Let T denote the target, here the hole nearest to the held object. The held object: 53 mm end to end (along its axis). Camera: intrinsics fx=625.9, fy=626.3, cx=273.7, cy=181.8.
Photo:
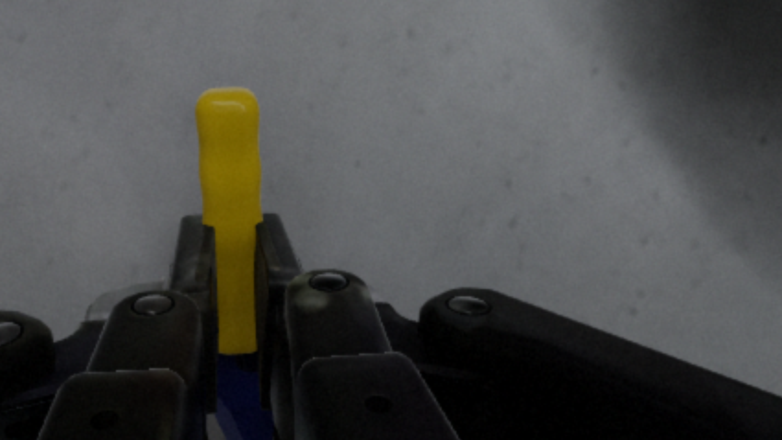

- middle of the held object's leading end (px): (238, 344)
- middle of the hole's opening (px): (270, 340)
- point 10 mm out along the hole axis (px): (256, 305)
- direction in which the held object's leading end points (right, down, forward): [0.03, 0.95, 0.30]
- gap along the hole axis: 1.5 mm
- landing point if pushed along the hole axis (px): (240, 349)
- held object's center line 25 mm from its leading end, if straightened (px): (199, 250)
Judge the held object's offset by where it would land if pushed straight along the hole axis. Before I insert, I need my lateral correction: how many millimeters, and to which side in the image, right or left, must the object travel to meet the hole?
6.3 mm, right
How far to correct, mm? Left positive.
-6.3 mm
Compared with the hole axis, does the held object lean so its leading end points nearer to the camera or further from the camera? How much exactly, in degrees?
8.8° nearer
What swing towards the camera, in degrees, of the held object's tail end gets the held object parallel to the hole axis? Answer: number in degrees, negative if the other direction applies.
+8.8
